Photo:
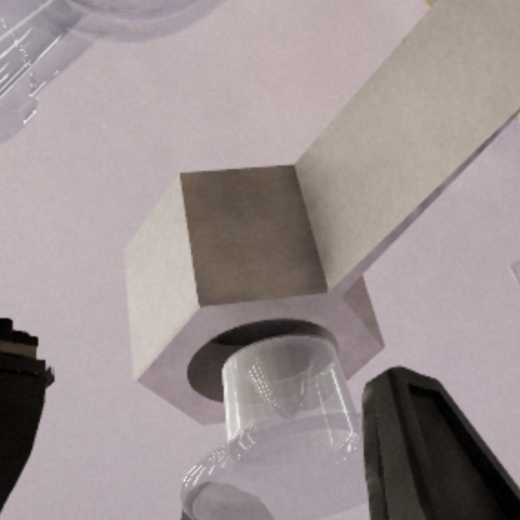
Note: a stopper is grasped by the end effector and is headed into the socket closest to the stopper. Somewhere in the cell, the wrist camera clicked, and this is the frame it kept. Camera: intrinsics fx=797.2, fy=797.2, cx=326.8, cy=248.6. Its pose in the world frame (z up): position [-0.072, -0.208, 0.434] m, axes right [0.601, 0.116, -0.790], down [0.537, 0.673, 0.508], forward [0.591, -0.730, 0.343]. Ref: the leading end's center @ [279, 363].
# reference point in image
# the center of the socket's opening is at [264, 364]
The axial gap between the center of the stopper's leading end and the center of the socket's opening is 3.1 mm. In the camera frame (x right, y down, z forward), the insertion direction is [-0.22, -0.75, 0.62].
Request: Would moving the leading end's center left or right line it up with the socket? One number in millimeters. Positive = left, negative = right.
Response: 2.6
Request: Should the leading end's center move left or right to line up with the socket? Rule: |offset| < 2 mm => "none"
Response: left
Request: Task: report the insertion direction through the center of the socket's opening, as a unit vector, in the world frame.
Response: [-0.17, -0.99, 0.00]
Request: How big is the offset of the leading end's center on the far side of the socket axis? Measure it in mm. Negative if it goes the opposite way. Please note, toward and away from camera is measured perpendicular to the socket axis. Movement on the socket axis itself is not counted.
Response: -4.4
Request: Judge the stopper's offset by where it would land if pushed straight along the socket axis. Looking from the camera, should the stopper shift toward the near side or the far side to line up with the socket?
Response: Far side
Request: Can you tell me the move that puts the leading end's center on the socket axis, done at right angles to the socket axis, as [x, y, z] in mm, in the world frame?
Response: [2.2, -0.4, 4.6]
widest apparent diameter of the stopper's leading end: 116 px
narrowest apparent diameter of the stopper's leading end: 52 px
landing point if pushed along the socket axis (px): [276, 348]
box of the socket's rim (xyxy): [187, 318, 339, 404]
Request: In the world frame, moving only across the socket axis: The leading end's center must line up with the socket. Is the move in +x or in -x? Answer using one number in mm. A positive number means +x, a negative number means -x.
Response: 2.2
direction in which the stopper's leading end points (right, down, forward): [-0.22, -0.80, 0.55]
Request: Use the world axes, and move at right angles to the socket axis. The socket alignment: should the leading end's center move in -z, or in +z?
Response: +z
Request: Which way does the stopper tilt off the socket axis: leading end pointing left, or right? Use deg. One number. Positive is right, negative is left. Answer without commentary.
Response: 0.0
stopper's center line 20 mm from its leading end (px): [302, 473]
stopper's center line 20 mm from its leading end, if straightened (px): [301, 469]
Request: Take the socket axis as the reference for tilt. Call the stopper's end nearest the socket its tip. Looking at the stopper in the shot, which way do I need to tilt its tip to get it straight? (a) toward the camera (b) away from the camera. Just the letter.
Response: b
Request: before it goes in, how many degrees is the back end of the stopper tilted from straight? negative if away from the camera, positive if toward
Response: -4.8°
